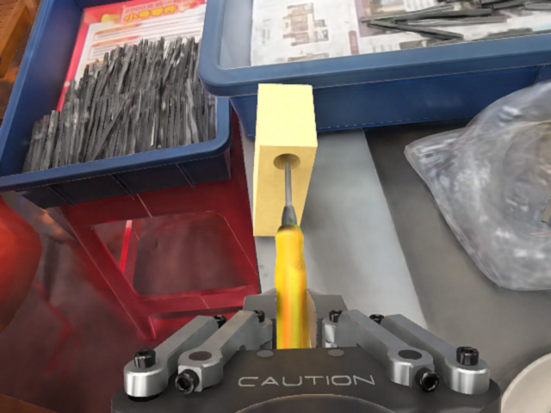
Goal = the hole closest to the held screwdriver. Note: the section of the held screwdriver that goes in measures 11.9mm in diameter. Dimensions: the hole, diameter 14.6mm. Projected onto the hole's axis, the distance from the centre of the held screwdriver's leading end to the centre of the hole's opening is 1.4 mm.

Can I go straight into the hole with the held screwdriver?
No. Tilt the held screwdriver's rear end 6 deg toward the camera, pivoting on its leading end. Then slide it straight in.

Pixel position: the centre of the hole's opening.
(286, 162)

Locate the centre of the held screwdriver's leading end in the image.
(287, 163)

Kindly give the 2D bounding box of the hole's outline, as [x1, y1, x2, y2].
[273, 153, 300, 170]

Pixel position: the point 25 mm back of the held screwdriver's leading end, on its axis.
(288, 205)

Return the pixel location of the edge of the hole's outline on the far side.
(287, 170)

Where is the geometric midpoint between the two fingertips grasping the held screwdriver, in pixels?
(290, 293)

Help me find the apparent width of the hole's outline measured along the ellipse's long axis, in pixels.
27

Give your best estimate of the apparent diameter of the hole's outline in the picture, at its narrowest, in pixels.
17

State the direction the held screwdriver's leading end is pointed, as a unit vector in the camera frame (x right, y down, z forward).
[-0.01, -0.90, 0.44]

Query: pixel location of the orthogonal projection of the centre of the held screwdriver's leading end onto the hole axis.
(287, 164)

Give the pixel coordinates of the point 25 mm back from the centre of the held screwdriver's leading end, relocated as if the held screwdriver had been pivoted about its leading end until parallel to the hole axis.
(289, 202)
